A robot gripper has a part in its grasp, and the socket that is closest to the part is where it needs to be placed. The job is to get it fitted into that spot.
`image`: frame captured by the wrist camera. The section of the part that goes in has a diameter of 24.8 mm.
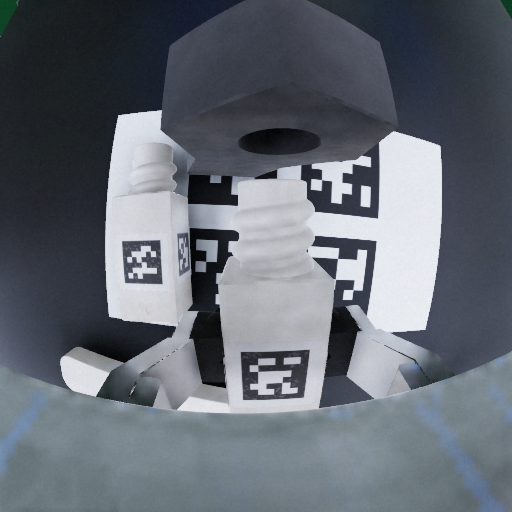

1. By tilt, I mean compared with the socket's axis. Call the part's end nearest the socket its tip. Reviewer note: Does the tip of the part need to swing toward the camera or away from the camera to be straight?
The tip needs to swing 6° away from the camera.
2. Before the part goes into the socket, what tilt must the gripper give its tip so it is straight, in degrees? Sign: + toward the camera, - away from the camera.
-6°
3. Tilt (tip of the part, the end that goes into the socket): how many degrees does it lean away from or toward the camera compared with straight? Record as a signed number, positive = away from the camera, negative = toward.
-6°
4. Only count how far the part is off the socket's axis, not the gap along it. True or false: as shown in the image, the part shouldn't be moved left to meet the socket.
True
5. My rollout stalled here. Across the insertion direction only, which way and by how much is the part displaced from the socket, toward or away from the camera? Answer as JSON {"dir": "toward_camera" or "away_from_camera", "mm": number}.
{"dir": "toward_camera", "mm": 4}
